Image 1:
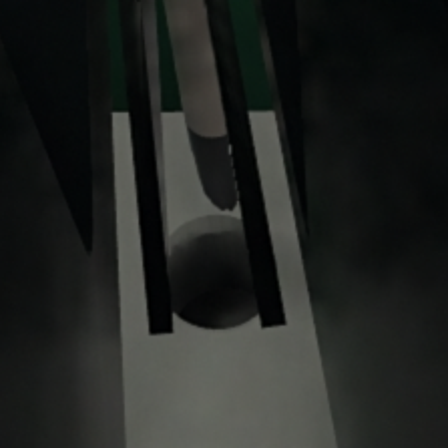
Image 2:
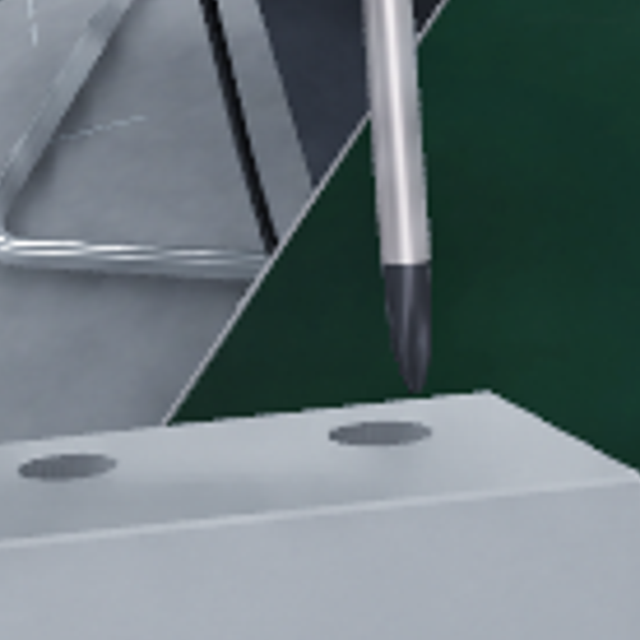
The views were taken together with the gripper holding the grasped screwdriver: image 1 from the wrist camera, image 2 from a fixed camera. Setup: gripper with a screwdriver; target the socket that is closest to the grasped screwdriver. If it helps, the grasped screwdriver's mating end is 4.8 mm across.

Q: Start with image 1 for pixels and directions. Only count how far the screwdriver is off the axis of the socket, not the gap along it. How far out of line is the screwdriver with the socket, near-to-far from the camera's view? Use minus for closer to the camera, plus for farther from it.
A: +3 mm
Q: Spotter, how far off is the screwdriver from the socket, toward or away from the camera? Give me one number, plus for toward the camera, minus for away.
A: -3 mm
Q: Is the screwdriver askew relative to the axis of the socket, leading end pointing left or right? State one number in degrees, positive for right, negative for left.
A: 0.6
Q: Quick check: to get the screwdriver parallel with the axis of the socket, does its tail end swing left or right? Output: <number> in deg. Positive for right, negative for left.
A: 0.6
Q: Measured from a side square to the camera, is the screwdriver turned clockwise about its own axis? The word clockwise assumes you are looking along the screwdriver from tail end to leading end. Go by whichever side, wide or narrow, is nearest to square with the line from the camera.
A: Yes
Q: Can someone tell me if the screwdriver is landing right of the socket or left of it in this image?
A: It's landing right of it.
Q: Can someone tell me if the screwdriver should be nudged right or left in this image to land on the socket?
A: It should be nudged left.
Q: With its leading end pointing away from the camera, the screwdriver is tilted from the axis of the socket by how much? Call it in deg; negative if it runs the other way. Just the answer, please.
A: -0.9
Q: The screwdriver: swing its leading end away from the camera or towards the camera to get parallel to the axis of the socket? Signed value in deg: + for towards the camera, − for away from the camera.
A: -0.9
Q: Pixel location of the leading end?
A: (227, 206)
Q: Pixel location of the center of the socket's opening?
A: (216, 270)
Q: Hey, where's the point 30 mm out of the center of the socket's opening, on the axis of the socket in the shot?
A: (186, 63)
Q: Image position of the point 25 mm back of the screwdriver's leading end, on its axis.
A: (200, 26)
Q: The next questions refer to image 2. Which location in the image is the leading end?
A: (414, 391)
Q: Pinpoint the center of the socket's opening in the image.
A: (380, 433)
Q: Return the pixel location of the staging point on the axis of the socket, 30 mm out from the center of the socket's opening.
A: (358, 153)
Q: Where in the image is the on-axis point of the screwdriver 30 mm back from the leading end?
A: (397, 107)
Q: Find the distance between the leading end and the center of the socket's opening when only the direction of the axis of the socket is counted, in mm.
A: 4 mm
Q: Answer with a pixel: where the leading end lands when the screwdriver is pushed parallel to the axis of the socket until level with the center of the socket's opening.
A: (417, 432)
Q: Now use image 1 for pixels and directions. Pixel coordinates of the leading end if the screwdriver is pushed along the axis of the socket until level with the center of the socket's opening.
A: (230, 232)
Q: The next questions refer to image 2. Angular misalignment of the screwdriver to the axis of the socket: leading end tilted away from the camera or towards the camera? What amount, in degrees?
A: Towards, 0.9°
